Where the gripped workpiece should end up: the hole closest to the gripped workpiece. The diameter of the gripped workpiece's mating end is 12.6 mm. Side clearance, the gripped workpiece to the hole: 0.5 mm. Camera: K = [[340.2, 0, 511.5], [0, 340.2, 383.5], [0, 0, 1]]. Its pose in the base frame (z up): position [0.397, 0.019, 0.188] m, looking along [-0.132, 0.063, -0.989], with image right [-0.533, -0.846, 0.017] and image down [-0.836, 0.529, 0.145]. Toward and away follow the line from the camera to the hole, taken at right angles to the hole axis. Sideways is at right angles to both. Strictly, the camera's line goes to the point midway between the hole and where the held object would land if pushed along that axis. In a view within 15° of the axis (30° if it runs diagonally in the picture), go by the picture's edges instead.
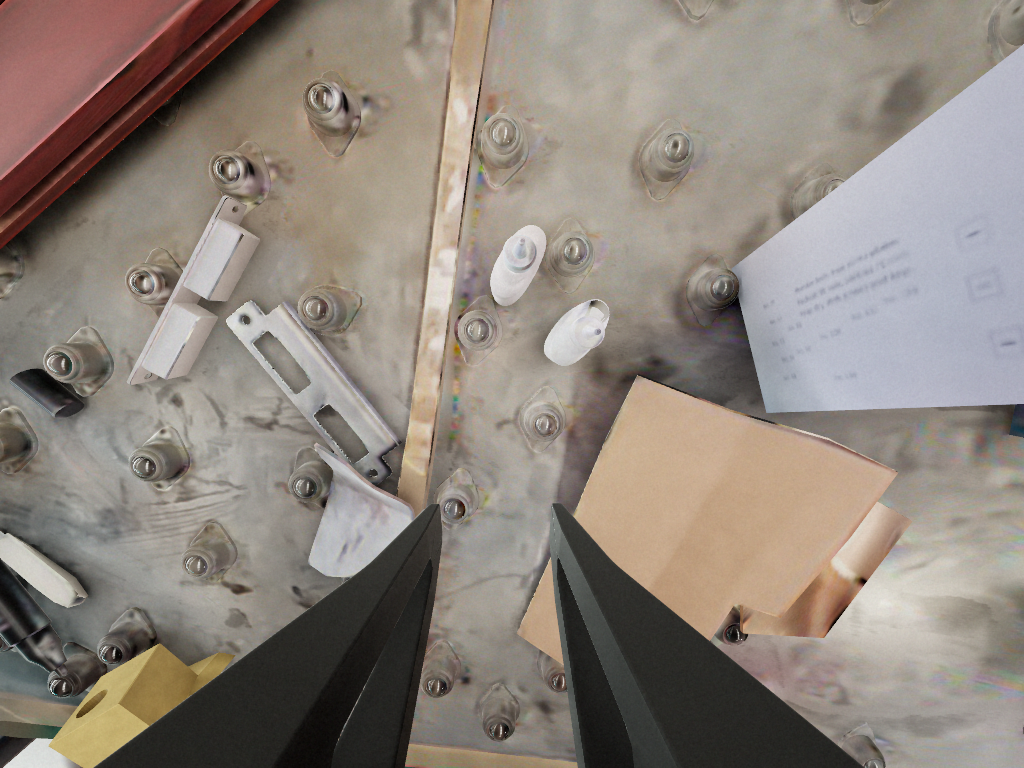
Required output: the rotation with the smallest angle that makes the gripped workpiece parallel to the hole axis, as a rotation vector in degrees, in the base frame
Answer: [-1, -13, -8]
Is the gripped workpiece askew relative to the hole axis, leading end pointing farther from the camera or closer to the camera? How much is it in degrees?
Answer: closer, 13°
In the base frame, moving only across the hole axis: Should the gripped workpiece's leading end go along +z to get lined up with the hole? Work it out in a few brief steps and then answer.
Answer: Move down in the image ≈ 2.3 mm, along [-0.10, 0.47, 0.88]
Move farther from the camera ≈ -0.7 mm, along [0.23, 0.87, -0.43]
z: 2.3 × 0.88 + -0.7 × -0.43 = 2.3 mm
Answer: yes
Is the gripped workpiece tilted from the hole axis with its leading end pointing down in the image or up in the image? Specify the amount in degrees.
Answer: down, 9°
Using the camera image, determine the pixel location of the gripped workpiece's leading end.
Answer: (65, 675)
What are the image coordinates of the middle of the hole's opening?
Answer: (92, 703)
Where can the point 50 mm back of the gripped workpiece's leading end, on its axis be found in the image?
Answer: (8, 606)
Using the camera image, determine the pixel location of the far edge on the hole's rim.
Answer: (88, 700)
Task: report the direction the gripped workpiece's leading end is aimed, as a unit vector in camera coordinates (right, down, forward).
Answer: [0.51, 0.86, 0.10]
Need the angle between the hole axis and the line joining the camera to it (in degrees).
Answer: 68°
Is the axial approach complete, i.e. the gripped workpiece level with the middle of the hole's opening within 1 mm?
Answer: no
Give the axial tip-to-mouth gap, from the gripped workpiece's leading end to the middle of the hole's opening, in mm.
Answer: 22.9 mm
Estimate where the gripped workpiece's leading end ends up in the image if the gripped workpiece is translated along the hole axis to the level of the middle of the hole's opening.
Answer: (97, 698)
